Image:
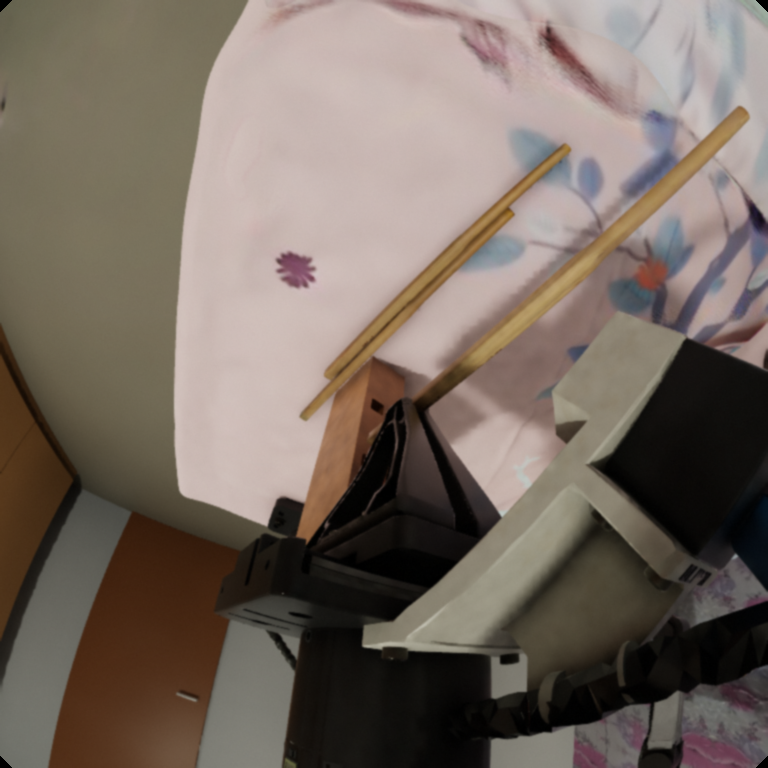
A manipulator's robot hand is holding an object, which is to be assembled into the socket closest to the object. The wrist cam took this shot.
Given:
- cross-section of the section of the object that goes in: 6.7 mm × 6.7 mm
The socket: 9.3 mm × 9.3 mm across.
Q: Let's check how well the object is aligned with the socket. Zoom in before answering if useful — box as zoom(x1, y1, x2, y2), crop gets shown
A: zoom(320, 400, 420, 500)
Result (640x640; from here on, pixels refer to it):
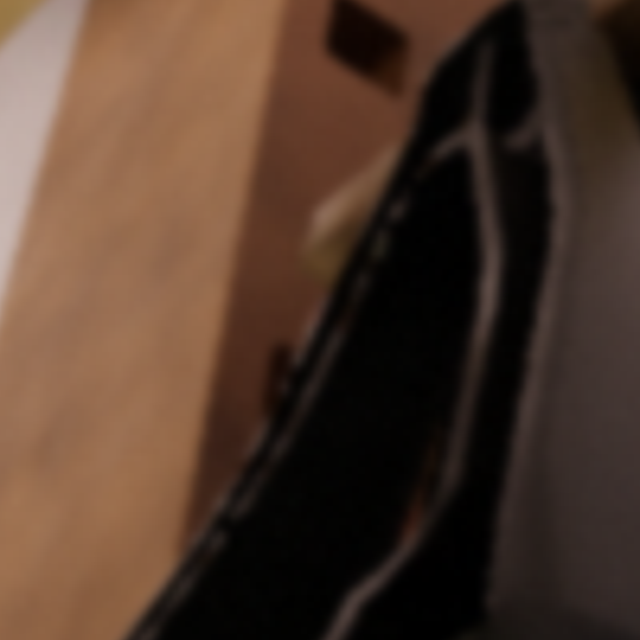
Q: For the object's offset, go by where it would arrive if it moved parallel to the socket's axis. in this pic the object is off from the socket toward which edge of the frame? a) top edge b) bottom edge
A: a
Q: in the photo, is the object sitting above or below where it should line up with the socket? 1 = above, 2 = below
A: 1
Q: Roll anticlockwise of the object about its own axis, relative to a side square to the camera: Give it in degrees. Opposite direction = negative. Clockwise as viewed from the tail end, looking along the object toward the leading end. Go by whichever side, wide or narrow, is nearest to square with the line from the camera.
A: 23
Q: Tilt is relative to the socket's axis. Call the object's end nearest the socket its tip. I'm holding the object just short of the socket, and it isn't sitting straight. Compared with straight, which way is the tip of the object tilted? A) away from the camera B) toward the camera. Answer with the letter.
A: A
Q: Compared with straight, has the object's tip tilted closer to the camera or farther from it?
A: Farther from the camera.
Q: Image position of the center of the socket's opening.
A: (312, 407)
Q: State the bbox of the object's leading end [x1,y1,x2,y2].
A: [290, 209, 380, 315]
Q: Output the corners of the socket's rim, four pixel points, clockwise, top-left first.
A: (274, 337), (363, 389), (351, 477), (259, 425)
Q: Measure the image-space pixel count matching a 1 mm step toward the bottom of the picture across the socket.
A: 12.4
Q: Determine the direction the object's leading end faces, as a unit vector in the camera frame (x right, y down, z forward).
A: [-0.56, 0.54, 0.62]
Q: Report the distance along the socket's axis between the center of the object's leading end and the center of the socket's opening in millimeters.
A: 11.1 mm
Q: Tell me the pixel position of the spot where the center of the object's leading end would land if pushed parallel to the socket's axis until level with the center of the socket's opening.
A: (252, 327)
